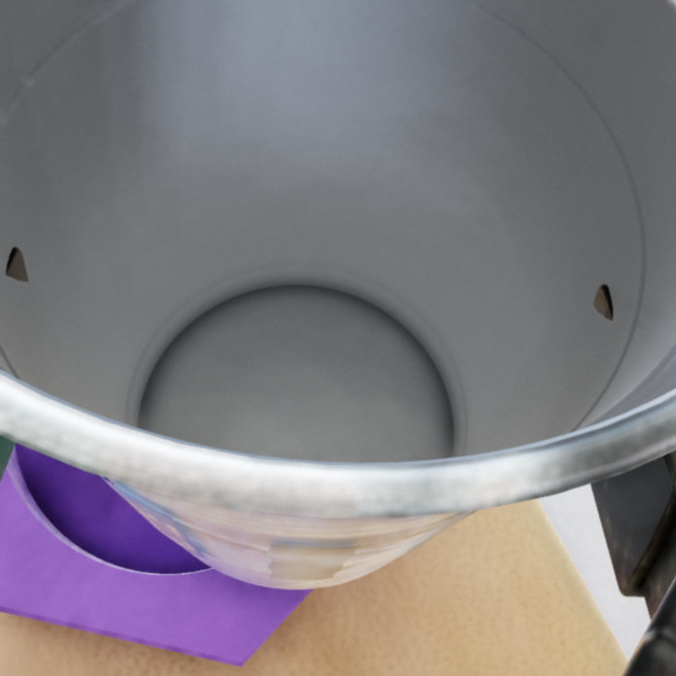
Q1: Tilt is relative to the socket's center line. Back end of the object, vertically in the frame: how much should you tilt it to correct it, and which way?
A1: 11°, down
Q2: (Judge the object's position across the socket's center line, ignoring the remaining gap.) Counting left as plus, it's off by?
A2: -25.8 mm
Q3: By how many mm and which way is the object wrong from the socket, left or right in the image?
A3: 25.8 mm right
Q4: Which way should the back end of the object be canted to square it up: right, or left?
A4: It should be canted right.
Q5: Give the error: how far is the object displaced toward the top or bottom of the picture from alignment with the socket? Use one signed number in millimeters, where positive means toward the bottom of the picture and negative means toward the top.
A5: +5.7 mm
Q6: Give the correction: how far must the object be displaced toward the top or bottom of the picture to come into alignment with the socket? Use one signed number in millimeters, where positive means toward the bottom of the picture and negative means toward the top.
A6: -5.7 mm
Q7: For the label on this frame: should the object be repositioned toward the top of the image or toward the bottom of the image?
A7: Top
